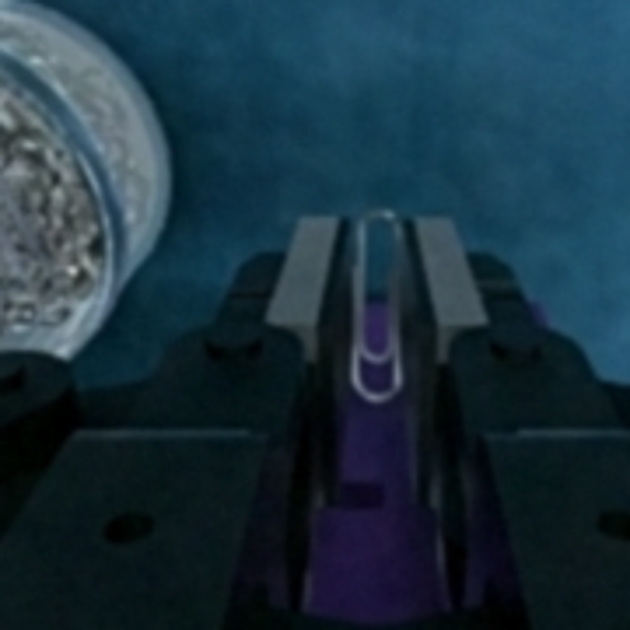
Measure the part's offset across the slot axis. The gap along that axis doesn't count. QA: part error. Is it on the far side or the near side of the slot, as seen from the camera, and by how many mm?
Far side, 15 mm
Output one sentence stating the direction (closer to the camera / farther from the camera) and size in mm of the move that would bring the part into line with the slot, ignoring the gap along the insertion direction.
Move it 15 mm closer to the camera.
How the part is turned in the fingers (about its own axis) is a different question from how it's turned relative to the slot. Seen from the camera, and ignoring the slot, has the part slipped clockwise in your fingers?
Yes
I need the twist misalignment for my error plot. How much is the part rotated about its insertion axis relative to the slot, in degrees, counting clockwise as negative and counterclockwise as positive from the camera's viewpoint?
-14°
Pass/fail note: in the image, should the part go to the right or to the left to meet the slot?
To the left
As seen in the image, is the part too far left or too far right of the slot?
Too far right
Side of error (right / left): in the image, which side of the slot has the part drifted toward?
Right
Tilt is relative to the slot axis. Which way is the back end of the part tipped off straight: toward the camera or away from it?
The back end is tipped away from the camera.
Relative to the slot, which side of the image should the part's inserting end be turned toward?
Right
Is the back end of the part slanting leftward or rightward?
It slants rightward.
